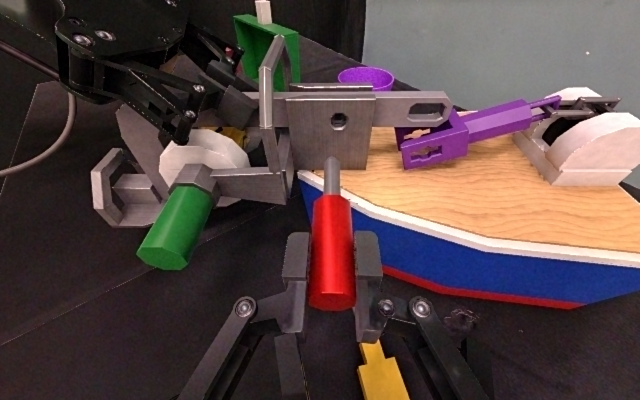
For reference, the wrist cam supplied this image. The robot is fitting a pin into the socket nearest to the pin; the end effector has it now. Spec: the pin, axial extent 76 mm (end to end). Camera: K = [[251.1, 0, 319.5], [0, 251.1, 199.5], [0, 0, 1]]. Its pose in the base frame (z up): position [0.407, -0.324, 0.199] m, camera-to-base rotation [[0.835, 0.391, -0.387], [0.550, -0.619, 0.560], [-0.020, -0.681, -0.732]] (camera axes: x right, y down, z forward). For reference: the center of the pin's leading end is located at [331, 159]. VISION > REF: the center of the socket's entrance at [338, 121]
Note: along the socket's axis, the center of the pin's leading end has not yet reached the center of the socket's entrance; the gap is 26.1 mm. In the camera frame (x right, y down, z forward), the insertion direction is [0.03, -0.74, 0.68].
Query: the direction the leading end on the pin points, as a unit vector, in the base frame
[-0.52, 0.85, 0.02]
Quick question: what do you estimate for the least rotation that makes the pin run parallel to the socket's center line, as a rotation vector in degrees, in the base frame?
[0, 0, 0]
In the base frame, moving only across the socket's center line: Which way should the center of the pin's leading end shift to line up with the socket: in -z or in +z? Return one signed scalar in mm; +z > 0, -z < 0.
7
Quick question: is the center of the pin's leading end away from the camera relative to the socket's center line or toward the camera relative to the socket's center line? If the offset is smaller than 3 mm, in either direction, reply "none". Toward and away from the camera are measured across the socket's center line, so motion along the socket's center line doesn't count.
away
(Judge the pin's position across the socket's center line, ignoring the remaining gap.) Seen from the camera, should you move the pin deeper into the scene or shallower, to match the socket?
Shallower
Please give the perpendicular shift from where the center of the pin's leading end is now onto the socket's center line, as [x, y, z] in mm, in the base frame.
[3.5, 2.1, 7.4]
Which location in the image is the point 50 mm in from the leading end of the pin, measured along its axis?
[332, 237]
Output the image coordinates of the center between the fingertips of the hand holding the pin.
[332, 248]
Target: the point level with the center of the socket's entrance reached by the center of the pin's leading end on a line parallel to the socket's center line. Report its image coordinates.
[331, 132]
